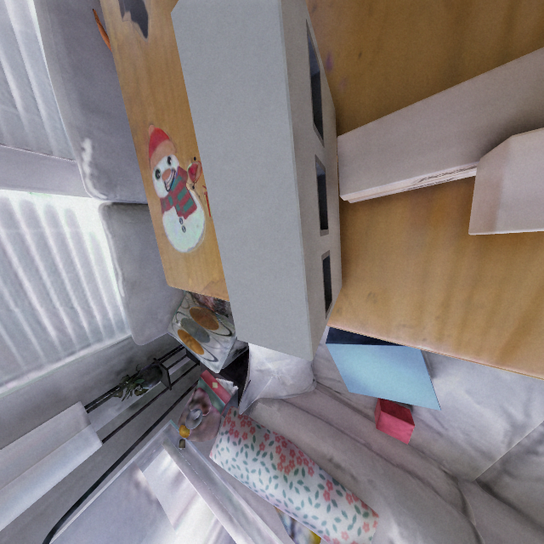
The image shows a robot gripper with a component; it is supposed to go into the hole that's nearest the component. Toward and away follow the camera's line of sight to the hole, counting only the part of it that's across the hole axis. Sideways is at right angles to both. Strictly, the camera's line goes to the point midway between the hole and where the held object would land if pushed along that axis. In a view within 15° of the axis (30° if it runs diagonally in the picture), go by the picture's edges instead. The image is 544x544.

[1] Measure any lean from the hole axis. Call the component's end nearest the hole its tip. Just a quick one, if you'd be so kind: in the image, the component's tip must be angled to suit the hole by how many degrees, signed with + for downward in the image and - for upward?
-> +1.6°
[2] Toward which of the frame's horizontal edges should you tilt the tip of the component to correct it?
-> Toward the bottom edge
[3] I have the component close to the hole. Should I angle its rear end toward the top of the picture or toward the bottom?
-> Top
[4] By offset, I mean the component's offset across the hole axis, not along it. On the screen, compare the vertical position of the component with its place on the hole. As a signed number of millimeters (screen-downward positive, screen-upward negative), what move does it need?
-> -8.7 mm
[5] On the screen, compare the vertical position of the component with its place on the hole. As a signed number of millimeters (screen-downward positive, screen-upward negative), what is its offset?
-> +8.7 mm
